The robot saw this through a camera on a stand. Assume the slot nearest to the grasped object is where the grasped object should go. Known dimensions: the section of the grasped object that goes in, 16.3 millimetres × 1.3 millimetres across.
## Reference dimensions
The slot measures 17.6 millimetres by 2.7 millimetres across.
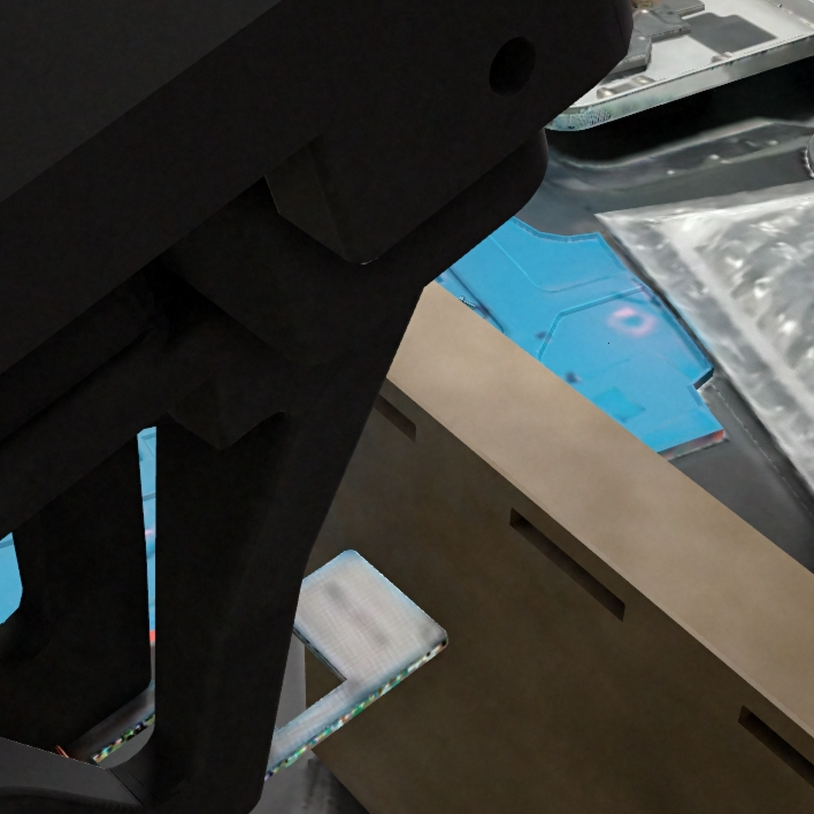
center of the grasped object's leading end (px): (402, 592)
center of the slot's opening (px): (565, 563)
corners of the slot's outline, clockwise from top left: (511, 506), (625, 604), (622, 622), (509, 524)
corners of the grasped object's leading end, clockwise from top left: (354, 544), (450, 634), (451, 642), (356, 552)
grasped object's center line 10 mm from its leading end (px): (322, 647)
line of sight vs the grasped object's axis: 72°
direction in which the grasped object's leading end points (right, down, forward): [0.78, -0.53, 0.33]
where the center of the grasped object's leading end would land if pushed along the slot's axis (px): (526, 524)
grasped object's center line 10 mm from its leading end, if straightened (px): (321, 636)
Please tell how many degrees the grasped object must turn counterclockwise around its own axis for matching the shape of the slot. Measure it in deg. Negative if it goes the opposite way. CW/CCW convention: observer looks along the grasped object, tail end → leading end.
-1
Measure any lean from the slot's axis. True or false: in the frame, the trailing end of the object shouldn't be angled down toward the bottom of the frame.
True
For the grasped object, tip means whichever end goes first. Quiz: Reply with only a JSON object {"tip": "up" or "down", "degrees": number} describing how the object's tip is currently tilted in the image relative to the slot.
{"tip": "up", "degrees": 6}
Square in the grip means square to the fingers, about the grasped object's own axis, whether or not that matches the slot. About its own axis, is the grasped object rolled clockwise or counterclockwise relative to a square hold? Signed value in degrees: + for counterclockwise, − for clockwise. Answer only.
-1
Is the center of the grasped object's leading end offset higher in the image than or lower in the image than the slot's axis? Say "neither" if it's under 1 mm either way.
higher
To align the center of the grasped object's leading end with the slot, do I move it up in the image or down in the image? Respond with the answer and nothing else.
down
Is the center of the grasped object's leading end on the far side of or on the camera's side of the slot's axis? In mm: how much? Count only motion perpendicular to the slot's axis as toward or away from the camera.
far side, 3 mm
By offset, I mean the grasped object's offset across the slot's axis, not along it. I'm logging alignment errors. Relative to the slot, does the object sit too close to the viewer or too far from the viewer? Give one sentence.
It sits too far from the viewer.
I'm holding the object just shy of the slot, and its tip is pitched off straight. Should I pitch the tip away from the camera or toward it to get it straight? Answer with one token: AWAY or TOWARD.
AWAY
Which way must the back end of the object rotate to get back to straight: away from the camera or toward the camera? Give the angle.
Toward the camera, 8°
